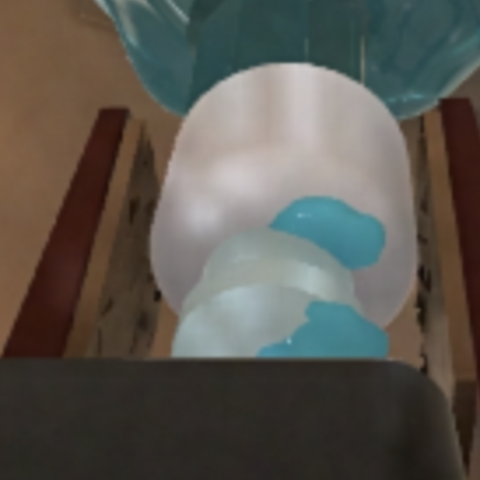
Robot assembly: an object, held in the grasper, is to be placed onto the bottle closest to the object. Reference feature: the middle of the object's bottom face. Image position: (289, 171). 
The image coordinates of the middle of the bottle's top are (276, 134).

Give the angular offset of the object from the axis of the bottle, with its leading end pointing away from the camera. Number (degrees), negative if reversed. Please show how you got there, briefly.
Leading end at (289, 171)
30 mm back along its center line: (278, 313)
If it were straight, that would be at (277, 361)
The difference has a component of 40.5 px toward the camera
At about 5.59 px/mm, that's 40.5 / 5.59 = 7.2 mm
Its tail end leans asin(7.2 / 30) = 14° that way, so its leading end points away from the camera
Final answer: 14
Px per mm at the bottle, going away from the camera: 5.5
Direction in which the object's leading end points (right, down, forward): [0.08, -0.51, 0.86]
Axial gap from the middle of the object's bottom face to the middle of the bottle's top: 7.5 mm
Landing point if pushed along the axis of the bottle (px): (292, 134)
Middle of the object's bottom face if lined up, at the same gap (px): (273, 171)
